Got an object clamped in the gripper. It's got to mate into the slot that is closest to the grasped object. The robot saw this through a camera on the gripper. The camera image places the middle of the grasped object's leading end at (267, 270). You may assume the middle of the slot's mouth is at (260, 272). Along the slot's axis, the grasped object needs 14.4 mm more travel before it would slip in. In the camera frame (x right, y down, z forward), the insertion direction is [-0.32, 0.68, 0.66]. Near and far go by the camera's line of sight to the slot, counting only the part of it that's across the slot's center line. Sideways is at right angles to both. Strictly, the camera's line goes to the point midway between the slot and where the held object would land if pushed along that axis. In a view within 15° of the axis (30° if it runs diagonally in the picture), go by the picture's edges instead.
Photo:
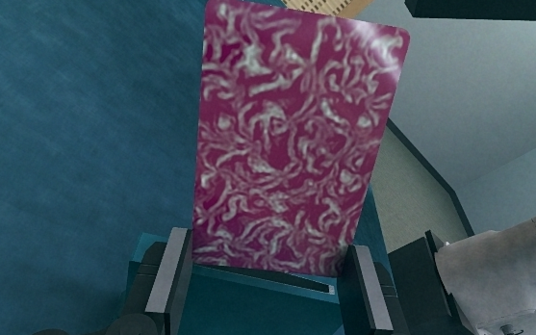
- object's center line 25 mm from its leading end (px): (277, 212)
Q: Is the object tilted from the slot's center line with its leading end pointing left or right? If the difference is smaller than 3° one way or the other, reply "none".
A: right
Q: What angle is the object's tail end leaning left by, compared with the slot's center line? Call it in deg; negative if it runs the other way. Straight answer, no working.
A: 15
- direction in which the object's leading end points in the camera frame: [-0.15, 0.88, 0.44]
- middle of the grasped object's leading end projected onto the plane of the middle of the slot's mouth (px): (256, 290)
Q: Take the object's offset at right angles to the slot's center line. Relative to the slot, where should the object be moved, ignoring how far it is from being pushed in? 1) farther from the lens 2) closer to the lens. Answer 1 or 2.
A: 1
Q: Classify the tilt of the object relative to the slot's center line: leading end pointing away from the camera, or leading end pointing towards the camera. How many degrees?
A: 13° towards
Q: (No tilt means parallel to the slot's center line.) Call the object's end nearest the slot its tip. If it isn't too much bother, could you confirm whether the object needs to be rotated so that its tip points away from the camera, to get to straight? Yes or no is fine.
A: Yes
